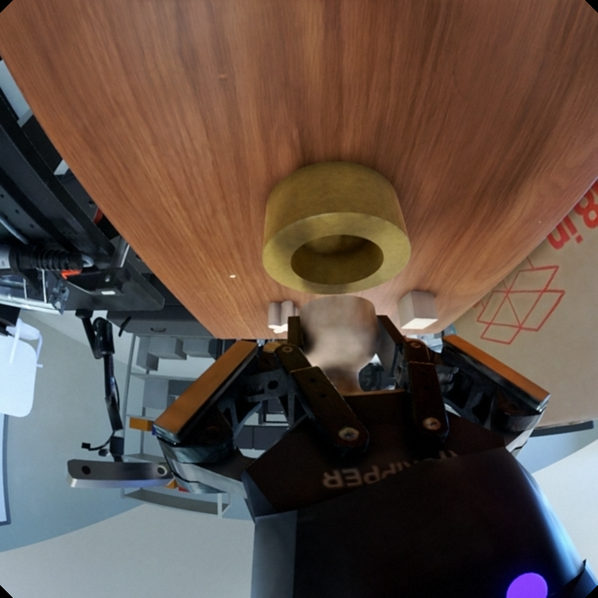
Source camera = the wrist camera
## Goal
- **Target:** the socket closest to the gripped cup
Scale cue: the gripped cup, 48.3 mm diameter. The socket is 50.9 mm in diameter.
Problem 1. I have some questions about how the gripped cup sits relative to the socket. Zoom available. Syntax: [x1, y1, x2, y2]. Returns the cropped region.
[190, 200, 460, 470]
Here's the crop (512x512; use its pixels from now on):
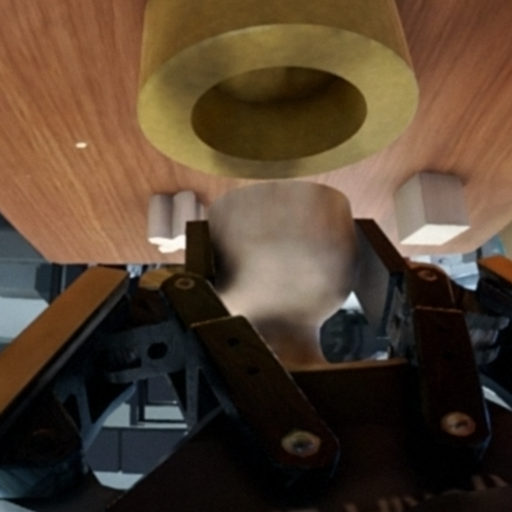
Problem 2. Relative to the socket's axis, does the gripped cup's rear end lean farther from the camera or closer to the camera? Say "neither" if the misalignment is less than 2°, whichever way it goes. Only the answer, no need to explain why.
neither
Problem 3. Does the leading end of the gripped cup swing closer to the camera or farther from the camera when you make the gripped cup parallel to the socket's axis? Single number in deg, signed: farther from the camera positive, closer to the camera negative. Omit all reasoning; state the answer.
-1
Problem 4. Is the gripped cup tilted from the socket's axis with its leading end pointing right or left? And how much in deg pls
1° left
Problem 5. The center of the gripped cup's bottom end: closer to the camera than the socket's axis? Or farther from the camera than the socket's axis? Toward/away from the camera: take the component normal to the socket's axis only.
Farther
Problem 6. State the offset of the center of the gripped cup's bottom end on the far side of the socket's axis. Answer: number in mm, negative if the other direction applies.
27.7
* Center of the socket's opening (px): (279, 120)
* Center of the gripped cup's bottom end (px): (278, 212)
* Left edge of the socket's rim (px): (191, 127)
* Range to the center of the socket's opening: 15.6 cm
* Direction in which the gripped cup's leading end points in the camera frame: [-0.01, -0.90, 0.44]
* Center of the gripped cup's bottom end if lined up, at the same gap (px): (283, 173)
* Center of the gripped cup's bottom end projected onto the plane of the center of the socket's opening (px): (275, 164)
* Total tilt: 1°
